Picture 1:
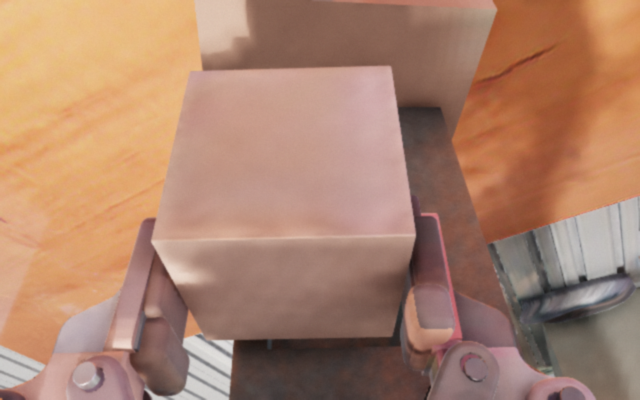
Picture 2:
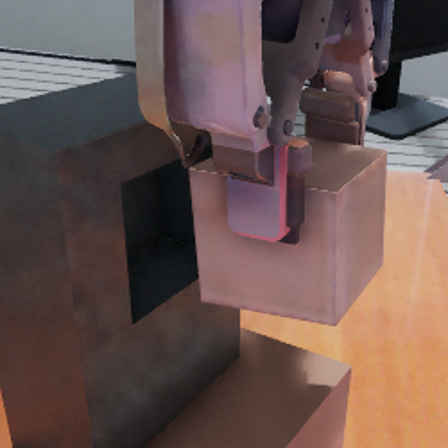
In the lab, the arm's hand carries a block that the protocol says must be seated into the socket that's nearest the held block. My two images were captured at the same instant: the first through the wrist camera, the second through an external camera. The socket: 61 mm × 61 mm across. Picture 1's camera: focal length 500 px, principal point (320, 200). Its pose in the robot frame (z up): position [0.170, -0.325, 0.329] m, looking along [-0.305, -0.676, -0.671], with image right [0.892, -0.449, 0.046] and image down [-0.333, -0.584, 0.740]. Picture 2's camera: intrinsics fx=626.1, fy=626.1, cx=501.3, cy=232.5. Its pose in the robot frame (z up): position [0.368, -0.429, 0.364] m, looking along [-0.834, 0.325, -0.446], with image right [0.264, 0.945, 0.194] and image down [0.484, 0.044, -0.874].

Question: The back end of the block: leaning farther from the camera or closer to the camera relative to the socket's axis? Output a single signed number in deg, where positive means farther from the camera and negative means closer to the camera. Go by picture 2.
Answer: +1
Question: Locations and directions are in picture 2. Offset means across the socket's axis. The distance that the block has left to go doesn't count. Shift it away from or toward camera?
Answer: Toward
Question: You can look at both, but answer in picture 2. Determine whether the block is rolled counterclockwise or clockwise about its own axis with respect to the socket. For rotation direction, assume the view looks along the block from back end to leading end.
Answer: clockwise
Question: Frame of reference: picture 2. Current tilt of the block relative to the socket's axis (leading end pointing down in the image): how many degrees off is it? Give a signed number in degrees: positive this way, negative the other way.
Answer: +7
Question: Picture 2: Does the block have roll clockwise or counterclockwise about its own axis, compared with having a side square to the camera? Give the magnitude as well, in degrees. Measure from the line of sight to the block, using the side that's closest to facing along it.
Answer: counterclockwise, 26 deg
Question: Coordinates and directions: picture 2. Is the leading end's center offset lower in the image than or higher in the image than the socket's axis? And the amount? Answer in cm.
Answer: higher, 1.23 cm
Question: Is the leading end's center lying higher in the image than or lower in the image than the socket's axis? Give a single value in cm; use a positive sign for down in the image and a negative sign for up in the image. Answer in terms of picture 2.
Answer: -1.23
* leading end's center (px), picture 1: (300, 257)
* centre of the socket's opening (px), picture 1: (352, 269)
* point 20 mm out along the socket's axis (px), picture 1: (357, 236)
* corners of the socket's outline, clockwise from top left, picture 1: (271, 208), (418, 207), (451, 345), (267, 349)
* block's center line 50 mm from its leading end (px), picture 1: (289, 163)
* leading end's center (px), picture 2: (234, 211)
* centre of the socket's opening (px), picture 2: (182, 226)
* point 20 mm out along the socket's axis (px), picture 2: (226, 239)
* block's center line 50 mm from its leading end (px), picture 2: (343, 230)
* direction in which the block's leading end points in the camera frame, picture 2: [-0.98, -0.16, 0.10]
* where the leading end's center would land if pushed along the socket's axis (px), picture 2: (212, 205)
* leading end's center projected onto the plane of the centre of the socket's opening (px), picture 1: (299, 275)
